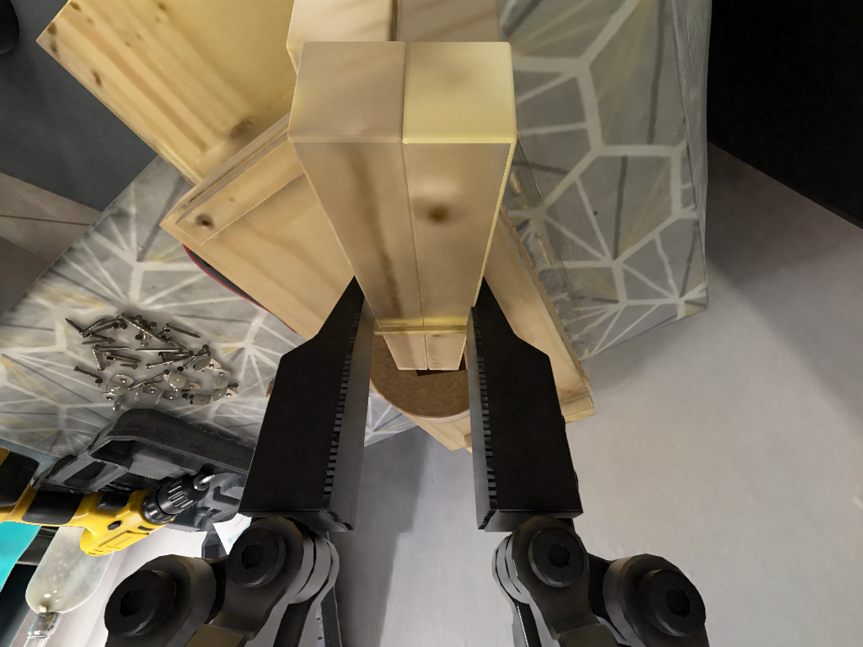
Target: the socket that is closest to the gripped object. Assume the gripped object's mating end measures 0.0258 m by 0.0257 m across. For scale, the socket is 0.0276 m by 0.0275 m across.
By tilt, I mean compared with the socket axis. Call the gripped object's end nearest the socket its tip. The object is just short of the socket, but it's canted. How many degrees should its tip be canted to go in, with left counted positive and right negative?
-4°
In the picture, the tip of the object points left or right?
left
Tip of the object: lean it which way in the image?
Right
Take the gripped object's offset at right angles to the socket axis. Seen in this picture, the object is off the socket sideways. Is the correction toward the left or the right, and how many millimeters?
Toward the right, 2.7 mm
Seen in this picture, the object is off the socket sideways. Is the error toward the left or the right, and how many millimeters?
Toward the left, 2.7 mm
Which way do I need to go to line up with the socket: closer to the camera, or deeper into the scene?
Deeper into the scene.
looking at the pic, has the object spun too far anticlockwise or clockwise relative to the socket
clockwise
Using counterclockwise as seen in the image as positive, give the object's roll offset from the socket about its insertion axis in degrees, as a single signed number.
-7
